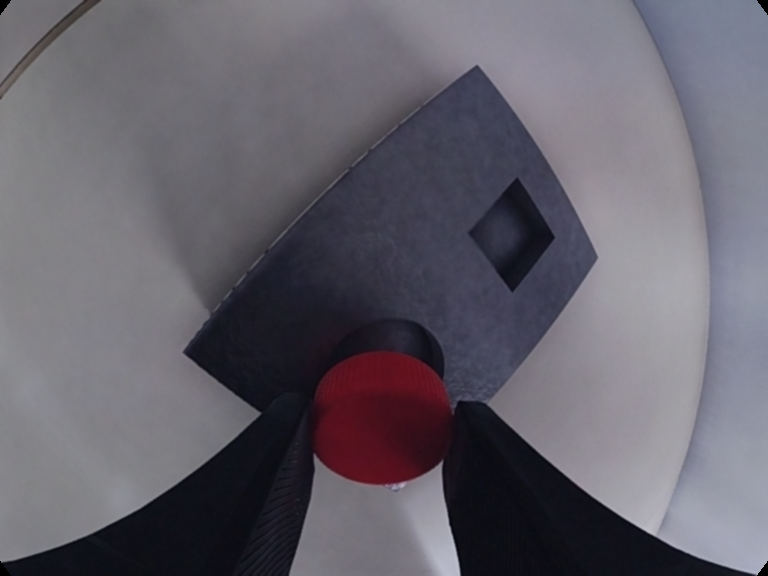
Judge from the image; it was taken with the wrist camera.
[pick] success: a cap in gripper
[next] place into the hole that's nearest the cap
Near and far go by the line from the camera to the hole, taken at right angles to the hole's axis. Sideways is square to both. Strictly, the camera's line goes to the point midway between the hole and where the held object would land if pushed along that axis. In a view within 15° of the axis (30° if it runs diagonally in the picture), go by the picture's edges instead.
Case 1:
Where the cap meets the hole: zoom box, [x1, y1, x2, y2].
[220, 240, 520, 540]
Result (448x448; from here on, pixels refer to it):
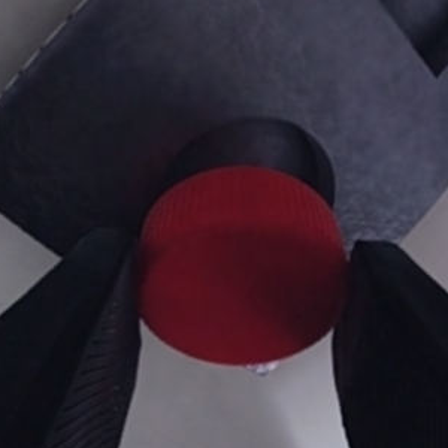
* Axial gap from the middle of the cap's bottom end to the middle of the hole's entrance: 6 mm
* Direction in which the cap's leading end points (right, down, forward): [-0.02, -0.31, 0.95]

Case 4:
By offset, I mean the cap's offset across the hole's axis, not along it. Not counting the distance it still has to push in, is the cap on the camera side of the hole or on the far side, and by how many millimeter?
On the far side, 2 mm.
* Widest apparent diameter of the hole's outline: 189 px
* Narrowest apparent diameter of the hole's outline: 161 px
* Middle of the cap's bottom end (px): (240, 251)

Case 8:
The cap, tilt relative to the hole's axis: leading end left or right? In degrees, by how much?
Right, 17 deg

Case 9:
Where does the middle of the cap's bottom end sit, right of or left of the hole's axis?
Left

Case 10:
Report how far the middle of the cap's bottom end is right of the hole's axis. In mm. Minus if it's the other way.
-5
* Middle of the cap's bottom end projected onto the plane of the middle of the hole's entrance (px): (229, 232)
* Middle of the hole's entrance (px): (249, 207)
